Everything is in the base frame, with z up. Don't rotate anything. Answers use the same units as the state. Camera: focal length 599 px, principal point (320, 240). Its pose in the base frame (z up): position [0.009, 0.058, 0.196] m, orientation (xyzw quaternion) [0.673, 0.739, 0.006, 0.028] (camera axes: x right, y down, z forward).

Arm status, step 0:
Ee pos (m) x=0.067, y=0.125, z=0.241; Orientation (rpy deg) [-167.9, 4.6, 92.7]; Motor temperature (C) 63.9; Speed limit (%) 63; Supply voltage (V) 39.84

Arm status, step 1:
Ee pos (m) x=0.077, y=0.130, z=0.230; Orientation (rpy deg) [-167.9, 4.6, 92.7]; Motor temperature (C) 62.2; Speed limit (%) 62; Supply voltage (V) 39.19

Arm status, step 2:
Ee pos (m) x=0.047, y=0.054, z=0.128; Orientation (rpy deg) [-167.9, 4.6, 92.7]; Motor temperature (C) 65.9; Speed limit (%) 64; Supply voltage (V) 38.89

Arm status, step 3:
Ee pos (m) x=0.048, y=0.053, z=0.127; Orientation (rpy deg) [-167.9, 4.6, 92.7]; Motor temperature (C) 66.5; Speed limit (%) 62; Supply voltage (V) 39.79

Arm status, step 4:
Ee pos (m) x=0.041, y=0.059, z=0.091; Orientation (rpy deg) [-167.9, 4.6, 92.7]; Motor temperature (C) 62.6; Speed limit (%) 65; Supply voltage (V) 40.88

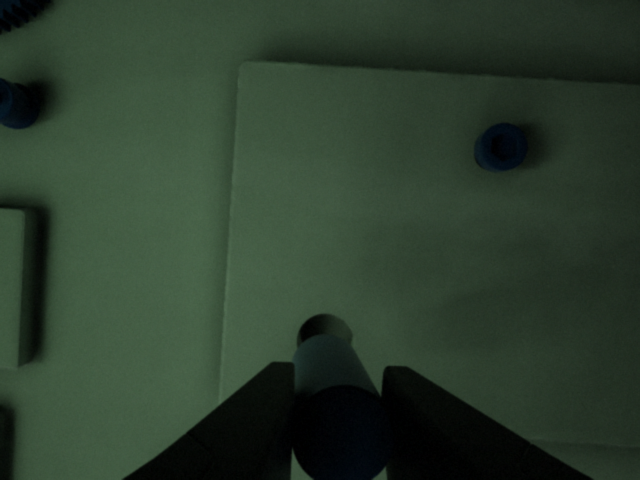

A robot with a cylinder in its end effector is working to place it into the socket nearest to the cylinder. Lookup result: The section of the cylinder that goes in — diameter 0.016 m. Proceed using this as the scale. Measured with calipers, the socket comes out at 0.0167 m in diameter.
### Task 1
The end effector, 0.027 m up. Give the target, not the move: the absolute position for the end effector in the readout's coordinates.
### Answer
x=0.041, y=0.059, z=0.118

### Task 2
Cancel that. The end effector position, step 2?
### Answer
x=0.047, y=0.054, z=0.128
